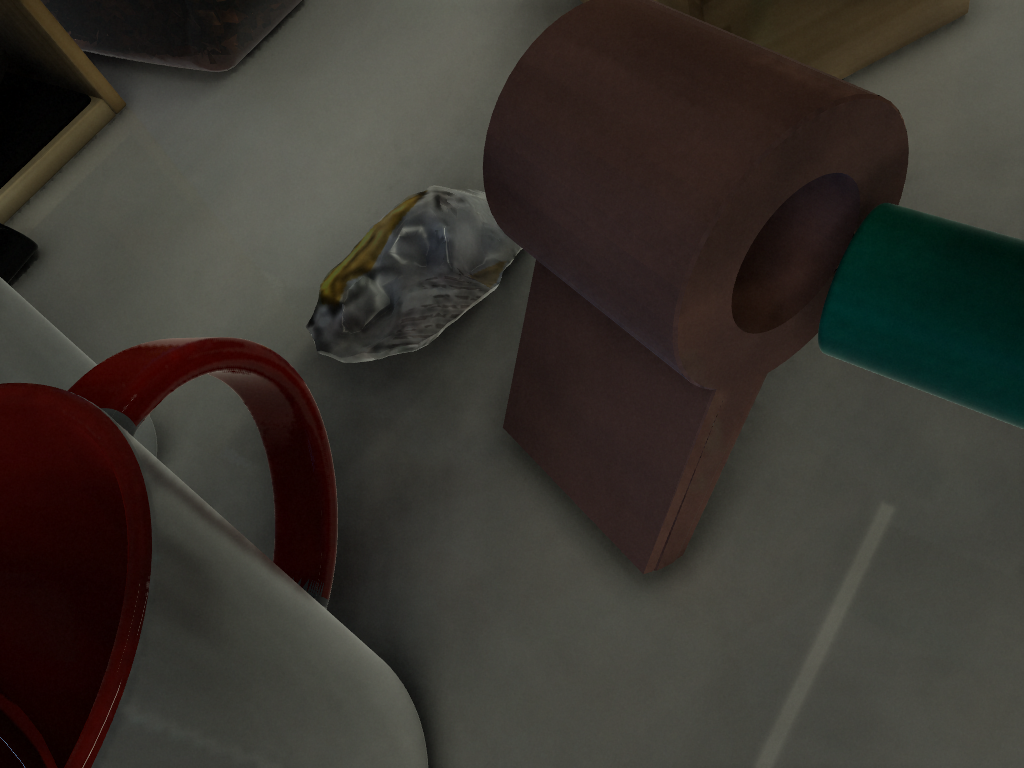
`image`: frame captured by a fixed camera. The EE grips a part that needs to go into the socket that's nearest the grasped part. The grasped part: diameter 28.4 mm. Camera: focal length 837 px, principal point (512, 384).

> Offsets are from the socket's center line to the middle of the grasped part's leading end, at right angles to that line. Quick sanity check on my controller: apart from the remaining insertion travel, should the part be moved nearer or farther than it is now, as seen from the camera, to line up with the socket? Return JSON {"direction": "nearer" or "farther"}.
{"direction": "nearer"}
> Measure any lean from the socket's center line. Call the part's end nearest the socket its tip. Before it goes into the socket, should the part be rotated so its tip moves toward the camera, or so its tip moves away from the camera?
It should be rotated so its tip moves away from the camera.
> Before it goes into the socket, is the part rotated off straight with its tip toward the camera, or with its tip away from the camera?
It's rotated with its tip toward the camera.
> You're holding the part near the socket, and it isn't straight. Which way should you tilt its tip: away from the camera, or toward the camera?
away
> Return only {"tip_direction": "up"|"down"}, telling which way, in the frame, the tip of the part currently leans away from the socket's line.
{"tip_direction": "down"}
